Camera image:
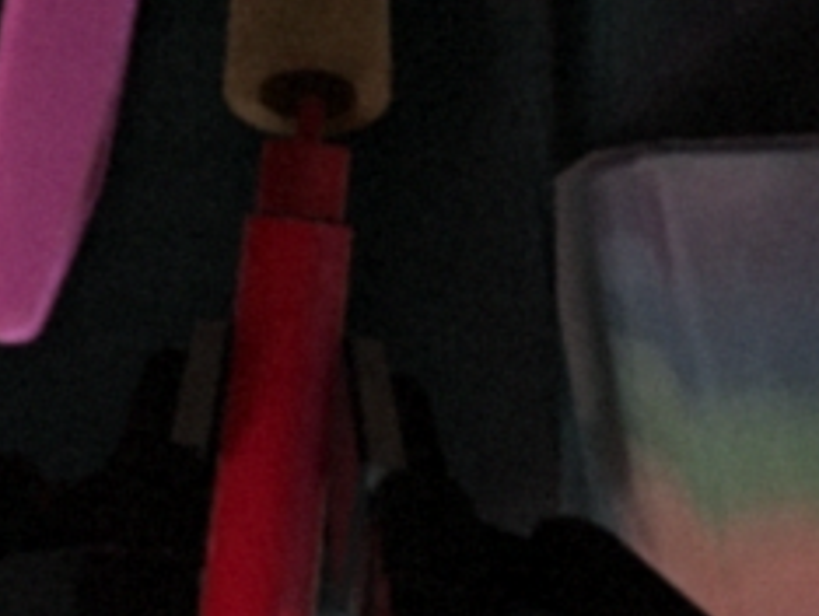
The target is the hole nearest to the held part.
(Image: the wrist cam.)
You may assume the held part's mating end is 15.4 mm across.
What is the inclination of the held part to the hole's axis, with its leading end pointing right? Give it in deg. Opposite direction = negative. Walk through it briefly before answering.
Leading end at (311, 95)
50 mm back along its center line: (280, 389)
If it were straight, that would be at (307, 383)
The difference has a component of 27.6 px left
At about 6.29 px/mm, that's 27.6 / 6.29 = 4.4 mm
Its tail end leans asin(4.4 / 50) = 5° that way, so its leading end points right
Final answer: 5
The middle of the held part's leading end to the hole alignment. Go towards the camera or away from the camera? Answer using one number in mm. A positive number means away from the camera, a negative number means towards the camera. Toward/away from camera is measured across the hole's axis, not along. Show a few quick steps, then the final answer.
Leading end at (311, 95), hole at (307, 96)
Gap along the axis ≈ 0.9 mm
Pushed straight in, it lands at (311, 91)
Its miss has a component of 4.9 px towards the camera
Scale that way ≈ 2.89 px/mm
Offset = 4.9 / 2.89 = 1.7 mm
Final answer: 1.7
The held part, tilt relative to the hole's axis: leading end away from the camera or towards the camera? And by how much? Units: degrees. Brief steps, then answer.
If it were straight, the held part would be seen about 59° from end-on
It's seen about 84° from end-on
Its tail end leans 84 - 59 = 25° away from the camera, so its leading end points towards the camera
Final answer: Towards, 25 deg
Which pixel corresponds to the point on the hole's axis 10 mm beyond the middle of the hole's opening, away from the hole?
(306, 145)
